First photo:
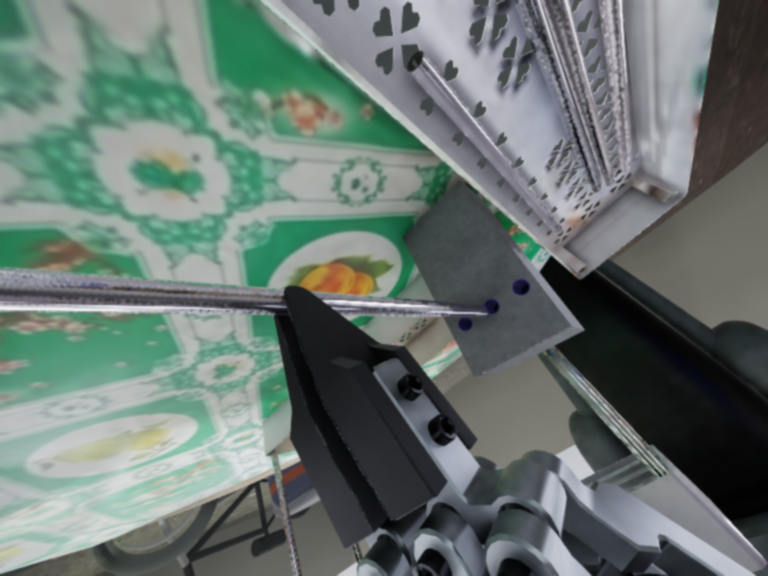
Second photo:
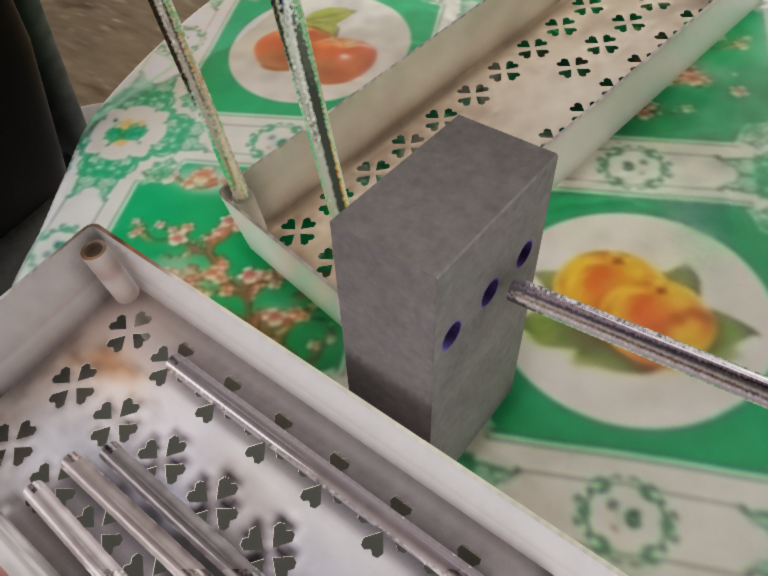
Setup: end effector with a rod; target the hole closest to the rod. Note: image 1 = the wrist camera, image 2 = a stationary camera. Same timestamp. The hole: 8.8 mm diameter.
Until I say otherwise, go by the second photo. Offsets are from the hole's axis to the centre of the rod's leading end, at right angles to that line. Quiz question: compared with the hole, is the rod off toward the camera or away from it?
Away from it
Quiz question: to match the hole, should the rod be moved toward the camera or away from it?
Toward it
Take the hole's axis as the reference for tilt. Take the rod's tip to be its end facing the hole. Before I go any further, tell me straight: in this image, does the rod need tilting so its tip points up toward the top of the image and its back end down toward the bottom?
Yes
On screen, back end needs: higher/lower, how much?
Lower, 5°
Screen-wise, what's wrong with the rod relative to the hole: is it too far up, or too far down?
It's too far up on the screen.
